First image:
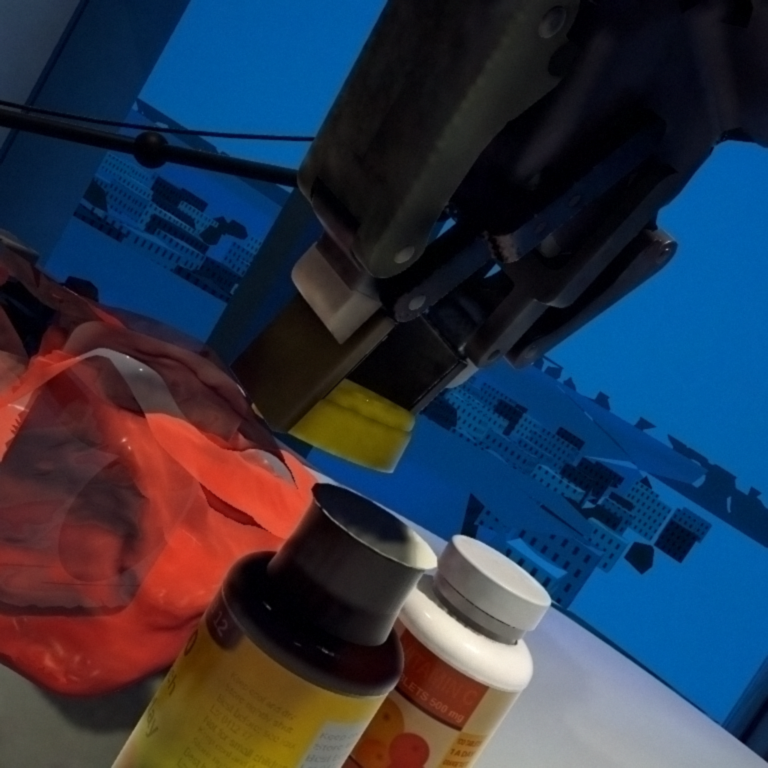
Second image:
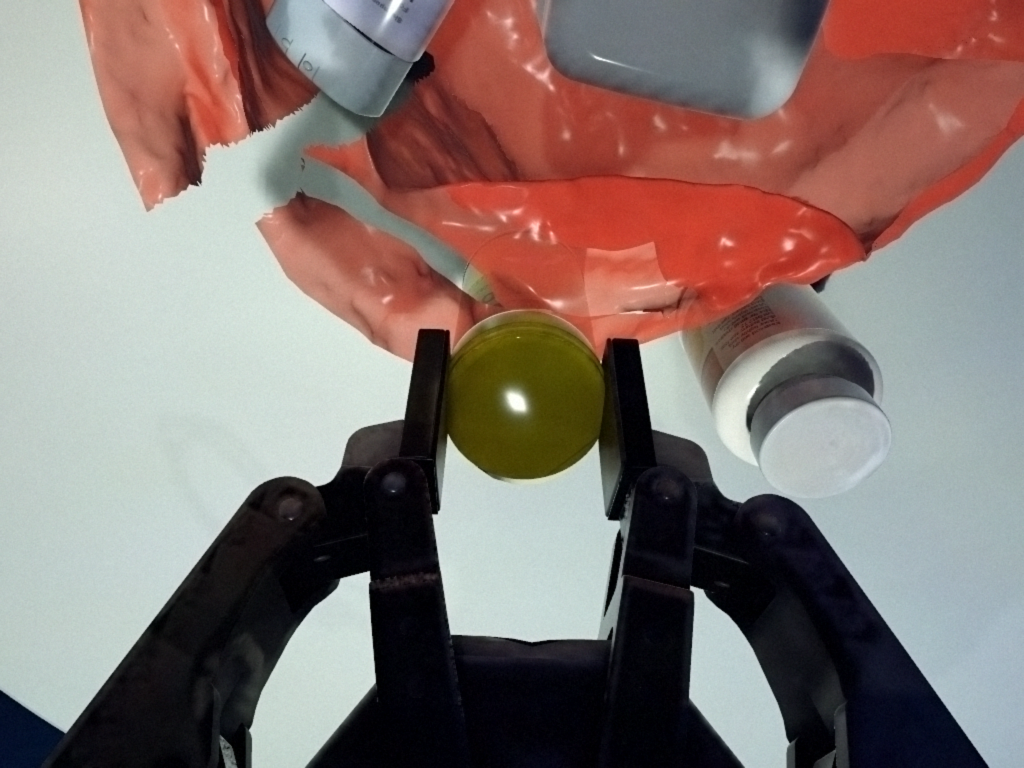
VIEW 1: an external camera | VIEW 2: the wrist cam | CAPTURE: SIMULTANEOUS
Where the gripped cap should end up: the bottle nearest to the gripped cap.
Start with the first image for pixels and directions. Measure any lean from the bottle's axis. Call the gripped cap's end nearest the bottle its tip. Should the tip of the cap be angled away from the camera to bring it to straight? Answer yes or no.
yes
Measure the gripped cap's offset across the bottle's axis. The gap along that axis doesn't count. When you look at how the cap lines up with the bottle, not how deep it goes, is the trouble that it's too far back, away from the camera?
Yes
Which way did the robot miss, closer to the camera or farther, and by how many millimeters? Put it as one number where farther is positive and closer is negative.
+9.0 mm
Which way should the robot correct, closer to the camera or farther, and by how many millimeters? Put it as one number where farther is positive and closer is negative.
-9.0 mm
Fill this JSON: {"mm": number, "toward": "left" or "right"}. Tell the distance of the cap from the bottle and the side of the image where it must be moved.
{"mm": 22.2, "toward": "right"}
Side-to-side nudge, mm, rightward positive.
22.2 mm
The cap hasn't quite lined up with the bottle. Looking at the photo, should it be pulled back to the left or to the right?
It should be pulled back to the right.
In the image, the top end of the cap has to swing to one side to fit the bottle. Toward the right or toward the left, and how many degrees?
Toward the right, 7°
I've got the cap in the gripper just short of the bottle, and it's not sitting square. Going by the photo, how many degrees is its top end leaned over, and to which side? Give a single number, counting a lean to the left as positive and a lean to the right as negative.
7°
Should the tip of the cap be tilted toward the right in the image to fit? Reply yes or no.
no
